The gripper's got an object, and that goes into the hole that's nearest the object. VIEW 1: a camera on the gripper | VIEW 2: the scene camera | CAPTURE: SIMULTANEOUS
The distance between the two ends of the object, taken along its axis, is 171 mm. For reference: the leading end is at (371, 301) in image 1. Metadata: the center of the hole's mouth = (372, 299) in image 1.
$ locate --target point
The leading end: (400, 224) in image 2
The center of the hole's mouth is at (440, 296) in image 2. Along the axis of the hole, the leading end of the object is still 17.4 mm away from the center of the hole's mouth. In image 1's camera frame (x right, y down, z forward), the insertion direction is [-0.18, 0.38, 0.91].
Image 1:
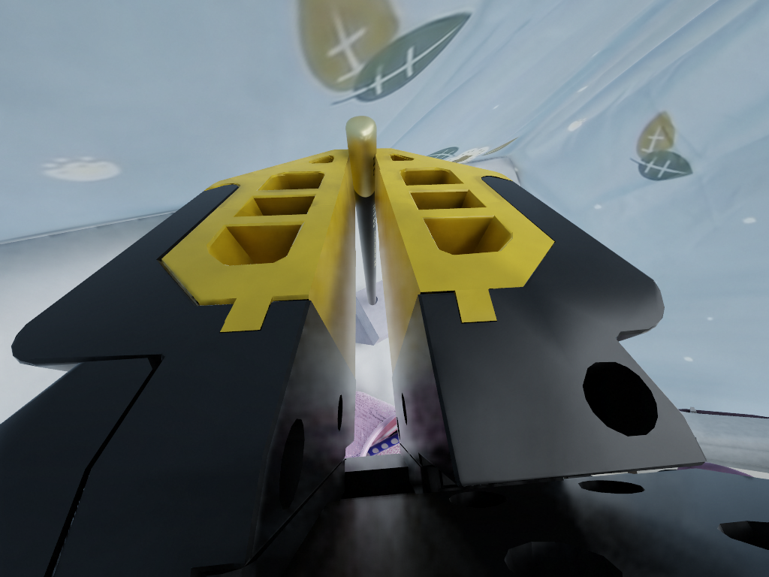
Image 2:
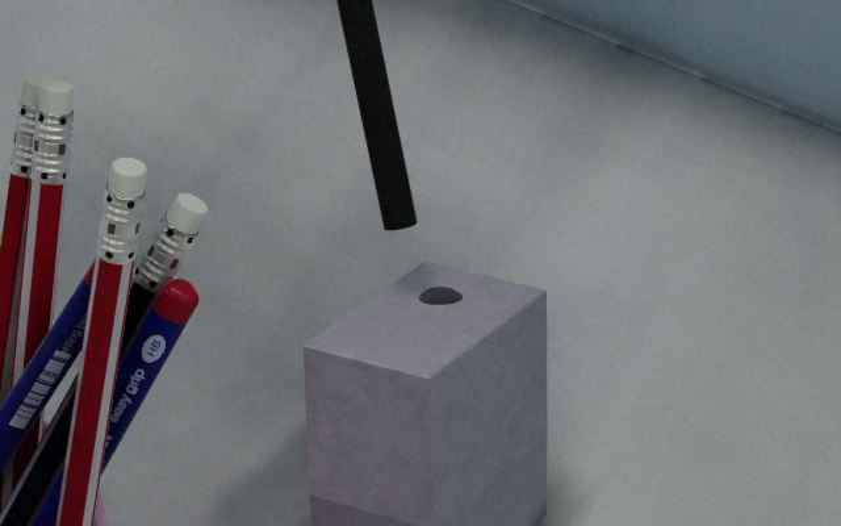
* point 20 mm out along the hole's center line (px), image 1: (376, 292)

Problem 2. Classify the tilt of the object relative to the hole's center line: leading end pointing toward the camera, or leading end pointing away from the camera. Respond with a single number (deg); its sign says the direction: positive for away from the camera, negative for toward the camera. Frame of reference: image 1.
9

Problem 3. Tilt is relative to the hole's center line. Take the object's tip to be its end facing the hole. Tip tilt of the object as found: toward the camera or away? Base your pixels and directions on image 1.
As found, the tip is tilted 9° away from the camera.
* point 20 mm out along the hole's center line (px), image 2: (438, 210)
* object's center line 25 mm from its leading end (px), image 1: (371, 293)
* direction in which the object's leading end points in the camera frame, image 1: [-0.03, 0.28, 0.96]

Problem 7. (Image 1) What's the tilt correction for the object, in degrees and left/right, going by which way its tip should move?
6° left

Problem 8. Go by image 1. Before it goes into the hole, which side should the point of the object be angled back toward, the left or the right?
It should be angled back toward the left.
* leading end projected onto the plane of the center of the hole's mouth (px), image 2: (402, 298)

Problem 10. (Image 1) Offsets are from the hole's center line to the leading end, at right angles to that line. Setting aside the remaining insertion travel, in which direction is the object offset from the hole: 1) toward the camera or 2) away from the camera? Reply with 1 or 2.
1
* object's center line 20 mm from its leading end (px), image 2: (382, 136)
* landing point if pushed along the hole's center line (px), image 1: (369, 307)

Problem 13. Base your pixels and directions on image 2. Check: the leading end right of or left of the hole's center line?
left

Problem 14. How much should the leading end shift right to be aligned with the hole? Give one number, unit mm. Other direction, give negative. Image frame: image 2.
8
